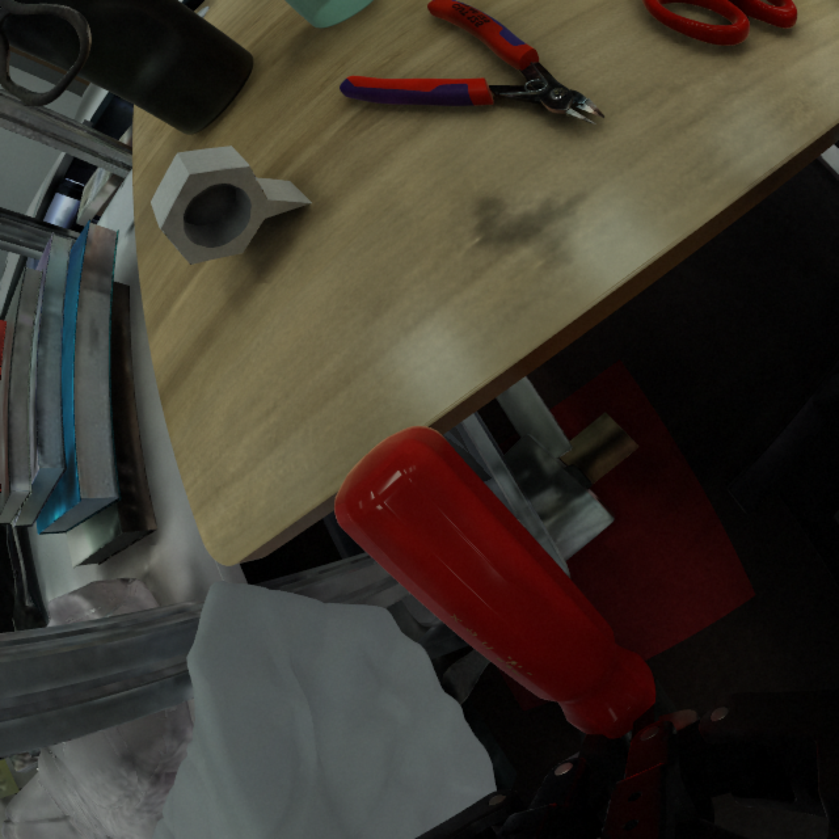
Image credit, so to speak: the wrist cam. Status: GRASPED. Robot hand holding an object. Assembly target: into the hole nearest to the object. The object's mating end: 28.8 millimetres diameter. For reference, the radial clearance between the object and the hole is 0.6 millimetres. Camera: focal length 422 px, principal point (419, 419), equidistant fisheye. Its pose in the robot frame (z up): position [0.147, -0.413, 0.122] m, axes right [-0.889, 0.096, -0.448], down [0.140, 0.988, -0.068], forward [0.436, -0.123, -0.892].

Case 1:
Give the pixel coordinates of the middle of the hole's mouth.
(217, 216)

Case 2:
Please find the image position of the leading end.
(366, 454)

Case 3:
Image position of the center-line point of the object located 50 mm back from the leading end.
(512, 603)

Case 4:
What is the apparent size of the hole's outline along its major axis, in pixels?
73 px

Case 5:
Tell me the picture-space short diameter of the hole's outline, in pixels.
57 px

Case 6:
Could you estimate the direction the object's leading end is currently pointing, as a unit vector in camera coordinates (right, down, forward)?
[-0.67, -0.74, -0.12]

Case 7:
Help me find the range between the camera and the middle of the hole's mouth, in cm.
18.5 cm

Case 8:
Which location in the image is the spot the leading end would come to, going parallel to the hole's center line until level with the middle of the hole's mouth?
(200, 194)

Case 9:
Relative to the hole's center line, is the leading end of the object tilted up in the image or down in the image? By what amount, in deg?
up, 24.9°

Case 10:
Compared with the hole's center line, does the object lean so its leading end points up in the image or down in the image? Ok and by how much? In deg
up, 24.9°

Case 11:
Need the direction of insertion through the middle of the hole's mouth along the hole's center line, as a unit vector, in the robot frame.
[0.56, -0.83, 0.00]

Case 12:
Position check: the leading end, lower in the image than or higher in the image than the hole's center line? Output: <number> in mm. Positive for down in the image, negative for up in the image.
-13.8

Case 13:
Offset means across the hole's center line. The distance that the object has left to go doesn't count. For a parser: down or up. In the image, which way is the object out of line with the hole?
up

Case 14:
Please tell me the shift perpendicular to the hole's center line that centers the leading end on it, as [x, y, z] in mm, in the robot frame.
[4.1, 2.8, -13.2]

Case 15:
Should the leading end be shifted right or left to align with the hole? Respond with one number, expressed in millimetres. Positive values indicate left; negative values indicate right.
-3.1

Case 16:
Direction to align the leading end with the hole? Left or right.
right

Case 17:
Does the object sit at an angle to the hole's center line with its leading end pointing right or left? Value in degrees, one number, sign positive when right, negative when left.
-10.9

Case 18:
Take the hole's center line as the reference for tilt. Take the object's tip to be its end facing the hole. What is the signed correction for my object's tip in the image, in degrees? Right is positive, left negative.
10.9°
